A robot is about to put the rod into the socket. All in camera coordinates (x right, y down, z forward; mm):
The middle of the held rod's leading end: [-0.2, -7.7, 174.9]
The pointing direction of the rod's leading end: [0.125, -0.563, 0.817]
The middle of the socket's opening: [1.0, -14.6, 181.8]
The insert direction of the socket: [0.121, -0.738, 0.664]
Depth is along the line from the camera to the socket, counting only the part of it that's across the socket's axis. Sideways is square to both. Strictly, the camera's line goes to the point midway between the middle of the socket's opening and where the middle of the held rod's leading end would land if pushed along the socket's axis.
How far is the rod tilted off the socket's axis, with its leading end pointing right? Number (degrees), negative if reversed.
2
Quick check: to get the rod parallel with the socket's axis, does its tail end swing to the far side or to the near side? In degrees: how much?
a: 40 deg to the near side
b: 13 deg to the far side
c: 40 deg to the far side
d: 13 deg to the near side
b
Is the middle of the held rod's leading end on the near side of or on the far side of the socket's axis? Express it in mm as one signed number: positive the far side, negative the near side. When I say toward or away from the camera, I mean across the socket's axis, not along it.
-0.4
